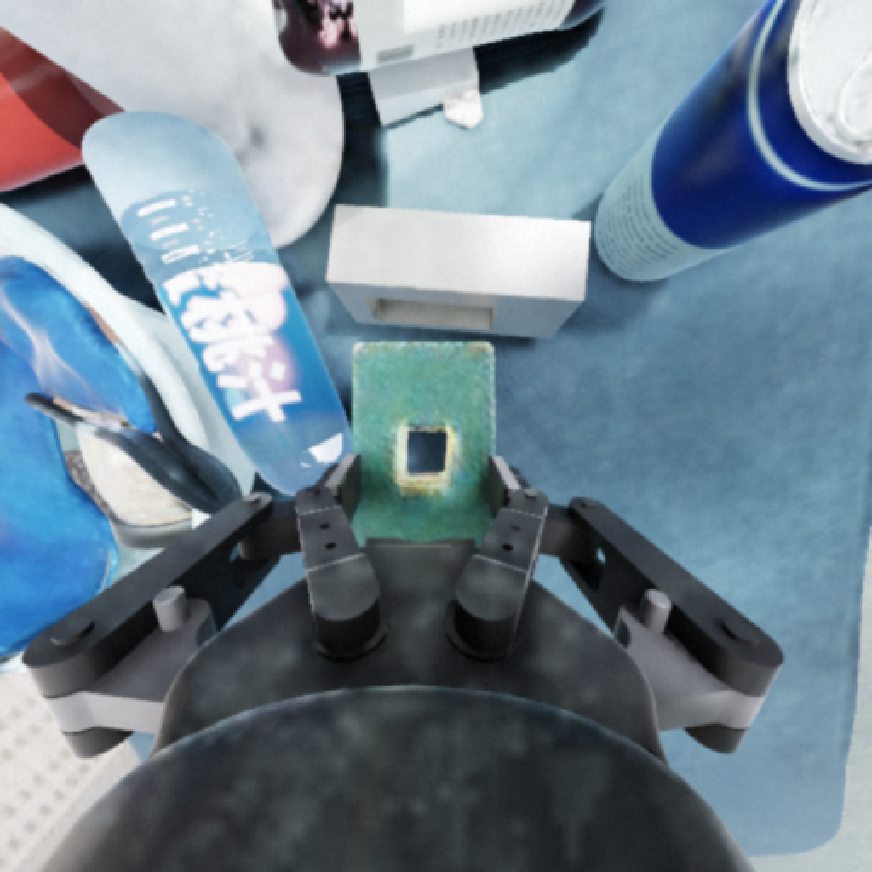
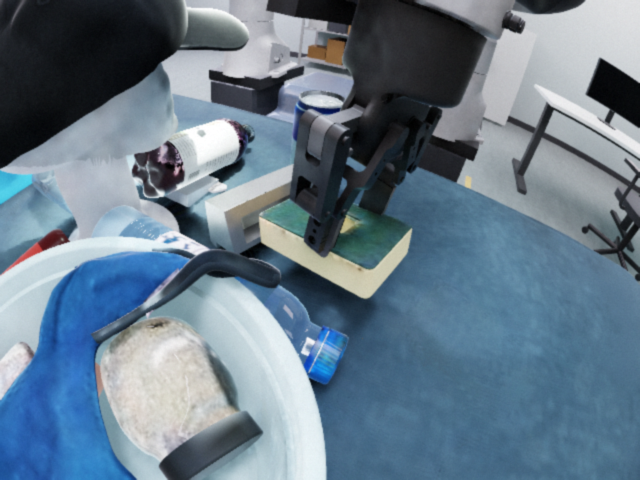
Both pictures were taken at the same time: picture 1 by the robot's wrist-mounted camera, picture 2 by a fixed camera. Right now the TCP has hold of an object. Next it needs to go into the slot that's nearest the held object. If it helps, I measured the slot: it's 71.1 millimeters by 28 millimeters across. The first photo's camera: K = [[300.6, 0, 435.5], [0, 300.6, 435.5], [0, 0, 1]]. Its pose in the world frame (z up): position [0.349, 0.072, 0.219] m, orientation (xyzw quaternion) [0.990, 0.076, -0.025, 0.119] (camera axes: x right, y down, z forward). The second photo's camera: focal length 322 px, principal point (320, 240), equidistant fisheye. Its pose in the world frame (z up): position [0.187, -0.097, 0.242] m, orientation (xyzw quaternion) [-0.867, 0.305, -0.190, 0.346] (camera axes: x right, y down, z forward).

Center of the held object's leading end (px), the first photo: (424, 347)

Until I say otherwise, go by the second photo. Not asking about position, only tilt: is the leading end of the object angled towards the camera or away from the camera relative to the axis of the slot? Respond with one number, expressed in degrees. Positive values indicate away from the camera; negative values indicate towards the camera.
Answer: -8

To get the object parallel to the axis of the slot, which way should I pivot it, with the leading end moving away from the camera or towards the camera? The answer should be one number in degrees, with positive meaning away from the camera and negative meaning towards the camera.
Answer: +8

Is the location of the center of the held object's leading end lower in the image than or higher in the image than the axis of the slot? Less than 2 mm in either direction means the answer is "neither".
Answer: Higher

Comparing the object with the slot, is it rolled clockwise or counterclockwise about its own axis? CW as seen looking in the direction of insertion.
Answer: Clockwise
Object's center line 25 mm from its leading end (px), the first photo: (424, 394)
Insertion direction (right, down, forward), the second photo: [-0.71, -0.33, 0.63]
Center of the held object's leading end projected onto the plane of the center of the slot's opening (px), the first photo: (429, 305)

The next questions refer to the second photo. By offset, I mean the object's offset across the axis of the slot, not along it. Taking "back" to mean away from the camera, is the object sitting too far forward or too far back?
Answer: too far forward

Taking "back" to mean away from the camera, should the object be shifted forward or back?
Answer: back
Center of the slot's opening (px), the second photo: (273, 216)
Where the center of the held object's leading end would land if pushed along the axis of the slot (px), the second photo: (271, 206)
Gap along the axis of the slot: 22.5 mm
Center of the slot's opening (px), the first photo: (431, 314)
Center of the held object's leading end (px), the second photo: (285, 213)
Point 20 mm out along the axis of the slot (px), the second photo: (286, 222)
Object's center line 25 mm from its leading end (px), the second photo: (306, 222)
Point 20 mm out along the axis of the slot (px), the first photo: (427, 349)
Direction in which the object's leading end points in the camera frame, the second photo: [-0.78, -0.36, 0.52]
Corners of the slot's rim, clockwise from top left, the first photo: (362, 297), (498, 308), (490, 330), (375, 320)

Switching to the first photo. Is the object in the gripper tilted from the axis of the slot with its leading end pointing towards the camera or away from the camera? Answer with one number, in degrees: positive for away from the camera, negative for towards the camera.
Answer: -4

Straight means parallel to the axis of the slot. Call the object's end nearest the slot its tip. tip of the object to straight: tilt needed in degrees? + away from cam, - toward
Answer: +4°
